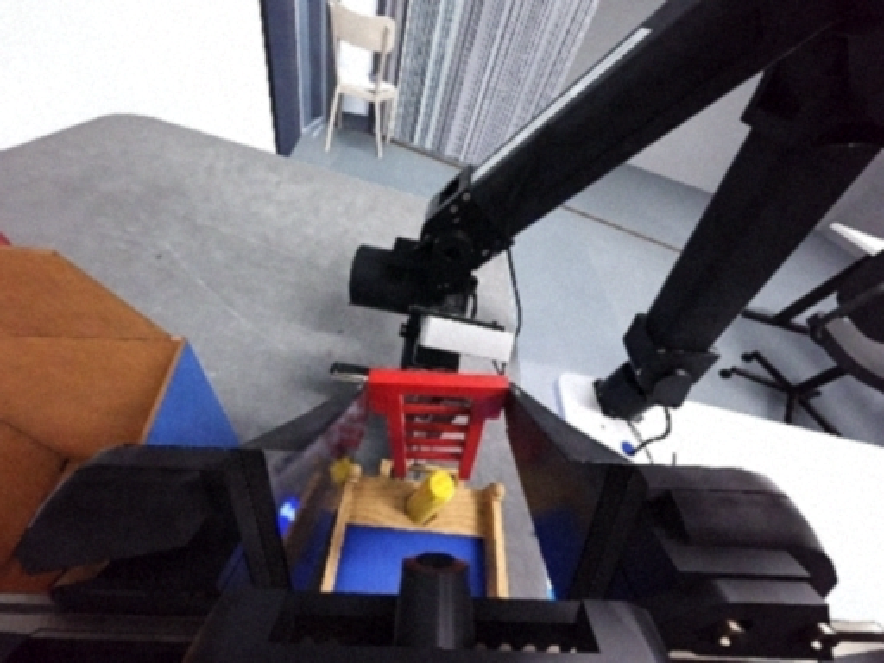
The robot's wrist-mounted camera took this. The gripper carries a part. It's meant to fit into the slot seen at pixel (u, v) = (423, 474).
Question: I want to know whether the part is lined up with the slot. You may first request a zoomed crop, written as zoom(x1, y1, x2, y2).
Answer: zoom(300, 290, 560, 550)
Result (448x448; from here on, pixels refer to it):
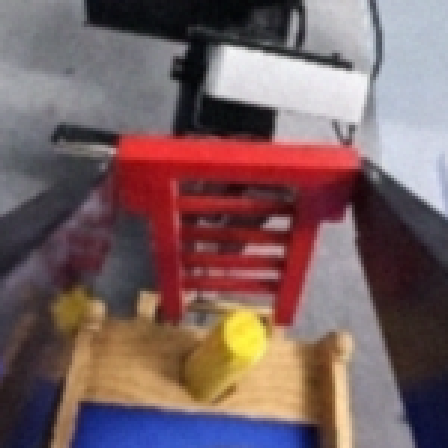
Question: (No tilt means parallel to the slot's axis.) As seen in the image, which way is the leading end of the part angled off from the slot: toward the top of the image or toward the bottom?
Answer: bottom
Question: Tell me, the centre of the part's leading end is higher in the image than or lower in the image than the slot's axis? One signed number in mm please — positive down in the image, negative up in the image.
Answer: +8.3
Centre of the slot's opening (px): (212, 317)
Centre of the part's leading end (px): (228, 319)
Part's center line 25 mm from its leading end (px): (230, 289)
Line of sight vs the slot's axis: 21°
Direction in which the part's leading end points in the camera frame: [-0.05, 0.72, 0.70]
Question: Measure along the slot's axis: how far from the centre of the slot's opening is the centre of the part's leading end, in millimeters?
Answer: Can't tell exactly at this size: about 21 to 47 mm. A closer look would help.
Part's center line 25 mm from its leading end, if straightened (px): (246, 296)
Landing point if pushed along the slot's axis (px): (212, 339)
